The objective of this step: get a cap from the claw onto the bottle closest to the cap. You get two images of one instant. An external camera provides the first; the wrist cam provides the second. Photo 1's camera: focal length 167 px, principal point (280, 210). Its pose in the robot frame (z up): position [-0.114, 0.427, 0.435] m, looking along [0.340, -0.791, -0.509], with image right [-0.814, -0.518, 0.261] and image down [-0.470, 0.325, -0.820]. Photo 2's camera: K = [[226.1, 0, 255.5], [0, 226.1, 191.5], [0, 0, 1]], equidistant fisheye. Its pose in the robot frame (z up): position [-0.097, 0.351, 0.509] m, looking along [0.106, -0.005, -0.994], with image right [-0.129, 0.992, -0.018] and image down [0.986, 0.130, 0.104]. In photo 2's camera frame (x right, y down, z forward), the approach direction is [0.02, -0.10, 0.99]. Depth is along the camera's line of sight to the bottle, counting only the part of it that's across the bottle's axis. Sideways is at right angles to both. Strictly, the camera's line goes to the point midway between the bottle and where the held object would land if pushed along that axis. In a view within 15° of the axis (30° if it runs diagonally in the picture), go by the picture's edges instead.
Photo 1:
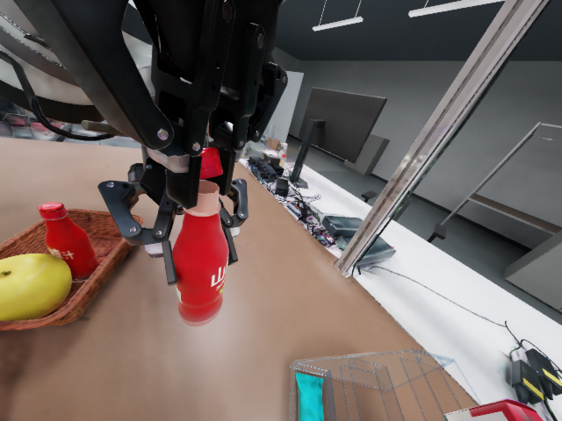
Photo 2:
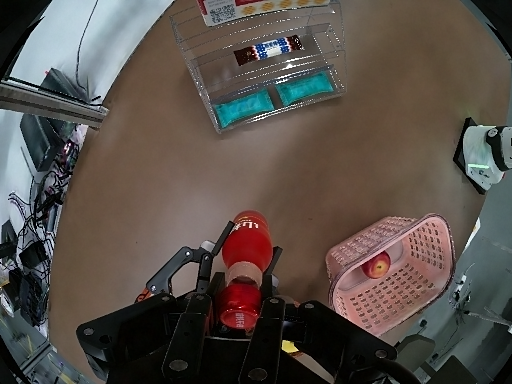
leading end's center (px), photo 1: (203, 175)
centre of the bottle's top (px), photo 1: (203, 186)
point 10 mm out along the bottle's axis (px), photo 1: (203, 174)
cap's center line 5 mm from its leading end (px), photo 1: (202, 168)
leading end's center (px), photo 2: (241, 296)
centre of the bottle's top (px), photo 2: (242, 289)
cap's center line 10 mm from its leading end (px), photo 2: (240, 308)
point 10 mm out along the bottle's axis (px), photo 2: (241, 297)
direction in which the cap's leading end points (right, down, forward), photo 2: [0.02, -0.45, 0.89]
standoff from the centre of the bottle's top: 9.1 mm
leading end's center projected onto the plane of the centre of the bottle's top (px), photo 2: (242, 289)
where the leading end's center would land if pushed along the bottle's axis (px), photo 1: (203, 186)

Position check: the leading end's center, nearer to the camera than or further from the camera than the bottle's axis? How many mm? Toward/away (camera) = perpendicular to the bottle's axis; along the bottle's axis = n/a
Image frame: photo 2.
0.1 mm nearer

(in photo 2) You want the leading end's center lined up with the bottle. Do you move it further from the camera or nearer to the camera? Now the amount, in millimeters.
0.1 mm further

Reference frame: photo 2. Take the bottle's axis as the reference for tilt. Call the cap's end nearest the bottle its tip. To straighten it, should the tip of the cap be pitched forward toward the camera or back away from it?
The tip should be pitched back away from the camera.

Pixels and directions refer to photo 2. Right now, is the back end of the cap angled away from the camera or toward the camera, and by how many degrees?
Away from the camera, 21 degrees

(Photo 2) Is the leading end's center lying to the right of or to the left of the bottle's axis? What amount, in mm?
0.1 mm left

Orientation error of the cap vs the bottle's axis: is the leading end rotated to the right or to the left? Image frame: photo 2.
left
